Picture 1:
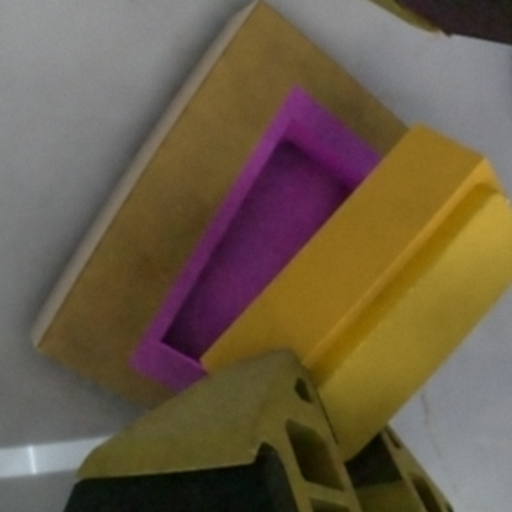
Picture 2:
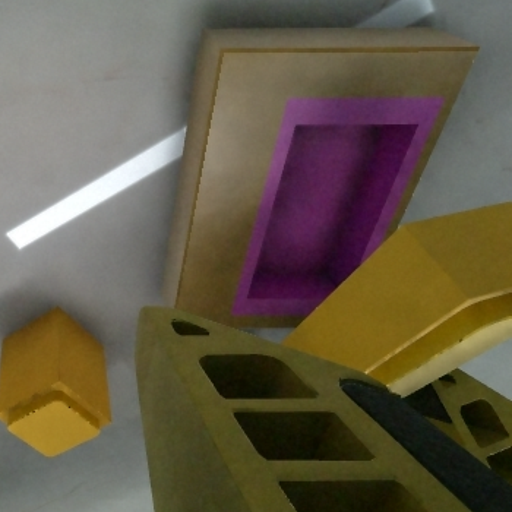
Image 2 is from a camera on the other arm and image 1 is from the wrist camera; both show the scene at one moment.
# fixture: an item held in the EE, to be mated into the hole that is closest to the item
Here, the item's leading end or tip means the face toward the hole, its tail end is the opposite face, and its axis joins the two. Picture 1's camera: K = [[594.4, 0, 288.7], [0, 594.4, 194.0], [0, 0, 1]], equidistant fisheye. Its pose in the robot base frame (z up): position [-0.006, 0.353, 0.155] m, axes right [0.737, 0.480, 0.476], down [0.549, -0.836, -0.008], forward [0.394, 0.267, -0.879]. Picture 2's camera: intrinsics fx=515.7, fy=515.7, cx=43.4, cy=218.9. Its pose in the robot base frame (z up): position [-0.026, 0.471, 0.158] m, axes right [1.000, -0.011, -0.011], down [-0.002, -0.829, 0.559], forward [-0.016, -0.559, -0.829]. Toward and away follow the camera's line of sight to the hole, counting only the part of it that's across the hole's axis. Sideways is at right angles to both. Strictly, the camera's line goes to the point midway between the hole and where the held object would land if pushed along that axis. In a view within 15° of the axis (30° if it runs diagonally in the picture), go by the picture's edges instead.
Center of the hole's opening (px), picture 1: x=279, y=262
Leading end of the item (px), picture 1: x=348, y=277
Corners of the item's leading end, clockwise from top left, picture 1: x=416, y=120, x=470, y=205, x=287, y=405, x=198, y=359
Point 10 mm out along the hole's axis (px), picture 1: x=299, y=265
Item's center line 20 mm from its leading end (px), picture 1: x=407, y=330
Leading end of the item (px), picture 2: x=373, y=286
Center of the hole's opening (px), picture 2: x=322, y=221
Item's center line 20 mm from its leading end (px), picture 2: x=426, y=354
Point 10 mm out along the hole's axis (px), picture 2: x=337, y=240
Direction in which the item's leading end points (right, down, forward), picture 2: [-0.28, -0.76, 0.58]
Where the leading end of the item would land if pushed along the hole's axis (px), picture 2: x=323, y=222
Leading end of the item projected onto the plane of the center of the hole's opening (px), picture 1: x=280, y=263
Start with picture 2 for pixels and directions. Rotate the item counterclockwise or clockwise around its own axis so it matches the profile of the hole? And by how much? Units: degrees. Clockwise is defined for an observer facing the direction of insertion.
Counterclockwise, 4°
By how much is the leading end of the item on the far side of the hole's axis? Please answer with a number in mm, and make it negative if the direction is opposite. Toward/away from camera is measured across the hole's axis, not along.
0.4
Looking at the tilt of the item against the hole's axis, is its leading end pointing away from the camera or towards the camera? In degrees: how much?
Towards, 25°
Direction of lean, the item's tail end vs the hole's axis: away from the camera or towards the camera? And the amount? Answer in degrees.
Away, 25°
